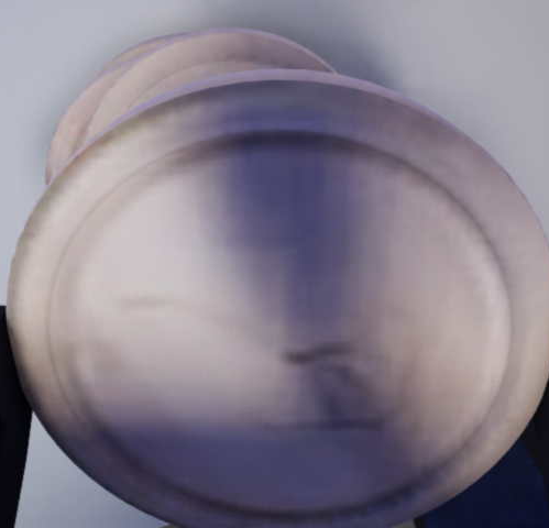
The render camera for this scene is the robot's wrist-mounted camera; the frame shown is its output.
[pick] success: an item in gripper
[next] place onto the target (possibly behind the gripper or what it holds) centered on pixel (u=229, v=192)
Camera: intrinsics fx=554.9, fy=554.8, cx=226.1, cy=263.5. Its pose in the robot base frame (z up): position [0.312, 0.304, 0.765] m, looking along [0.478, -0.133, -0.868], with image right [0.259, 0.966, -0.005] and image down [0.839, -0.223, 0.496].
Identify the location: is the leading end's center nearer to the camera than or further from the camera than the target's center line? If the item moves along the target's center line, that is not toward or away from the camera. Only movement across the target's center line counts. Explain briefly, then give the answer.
Leading end at (272, 329), target at (229, 192)
Gap along the axis ≈ 65.2 mm
Pushed straight on, it lands at (255, 180)
Its miss has a component of 11.2 px nearer to the camera
Scale that way ≈ 3.57 px/mm
Offset = 11.2 / 3.57 = 3.1 mm
Final answer: Nearer
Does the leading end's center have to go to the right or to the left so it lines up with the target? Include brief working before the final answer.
Leading end at (272, 329), target at (229, 192)
Gap along the axis ≈ 65.2 mm
Pushed straight on, it lands at (255, 180)
Its miss has a component of 26.5 px to the right
Scale that way ≈ 3.82 px/mm
Offset = 26.5 / 3.82 = 6.9 mm
Final answer: Left
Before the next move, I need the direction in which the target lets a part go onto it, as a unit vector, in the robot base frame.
[0.00, 0.00, -1.00]
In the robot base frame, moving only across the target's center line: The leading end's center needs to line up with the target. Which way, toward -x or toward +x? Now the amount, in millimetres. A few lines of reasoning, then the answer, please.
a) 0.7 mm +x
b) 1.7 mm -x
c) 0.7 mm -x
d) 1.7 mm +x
Move to the right ≈ -6.9 mm, along [0.20, 0.98, 0.00]
Move further from the camera ≈ 3.1 mm, along [0.98, -0.20, 0.00]
x: -6.9 × 0.2 + 3.1 × 0.98 = 1.7 mm
Final answer: d
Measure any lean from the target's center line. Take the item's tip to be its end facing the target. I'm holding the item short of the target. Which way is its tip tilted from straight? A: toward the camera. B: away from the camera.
B
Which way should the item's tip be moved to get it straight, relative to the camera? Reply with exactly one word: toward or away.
toward
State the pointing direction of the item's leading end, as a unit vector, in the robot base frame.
[0.08, 0.05, -1.00]
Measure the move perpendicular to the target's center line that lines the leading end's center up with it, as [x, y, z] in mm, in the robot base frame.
[1.7, -7.4, 0.0]
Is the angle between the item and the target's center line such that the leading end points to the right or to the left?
Right
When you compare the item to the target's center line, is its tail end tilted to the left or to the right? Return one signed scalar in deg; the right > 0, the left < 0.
-4
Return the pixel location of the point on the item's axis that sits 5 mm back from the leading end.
(272, 347)
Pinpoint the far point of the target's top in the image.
(237, 316)
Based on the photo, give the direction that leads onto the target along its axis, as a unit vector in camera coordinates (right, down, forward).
[0.00, -0.50, 0.87]
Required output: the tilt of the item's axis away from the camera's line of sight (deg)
33
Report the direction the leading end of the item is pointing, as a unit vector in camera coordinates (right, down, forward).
[0.07, -0.44, 0.90]
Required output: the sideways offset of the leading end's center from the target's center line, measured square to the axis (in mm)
7.6
